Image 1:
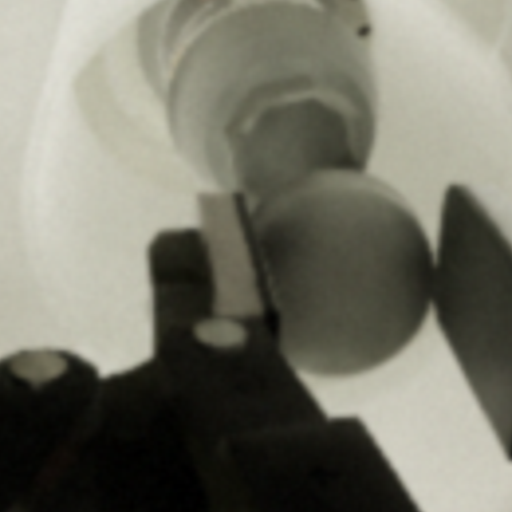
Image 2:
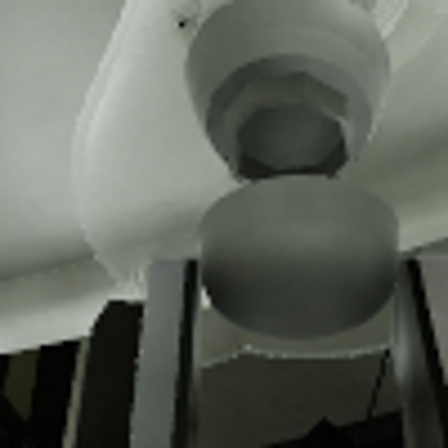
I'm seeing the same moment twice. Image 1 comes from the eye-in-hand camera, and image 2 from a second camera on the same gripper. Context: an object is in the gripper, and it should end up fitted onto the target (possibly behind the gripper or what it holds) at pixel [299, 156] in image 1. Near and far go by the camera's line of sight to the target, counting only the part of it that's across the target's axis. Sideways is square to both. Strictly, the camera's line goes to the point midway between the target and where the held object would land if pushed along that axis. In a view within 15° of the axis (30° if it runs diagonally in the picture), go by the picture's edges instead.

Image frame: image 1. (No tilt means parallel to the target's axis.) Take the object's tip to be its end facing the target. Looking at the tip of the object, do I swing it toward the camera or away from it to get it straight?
Toward
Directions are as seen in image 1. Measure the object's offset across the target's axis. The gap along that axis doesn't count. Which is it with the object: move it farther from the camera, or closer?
Move it closer to the camera, 4.6 mm.
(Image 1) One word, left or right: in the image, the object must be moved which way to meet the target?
right
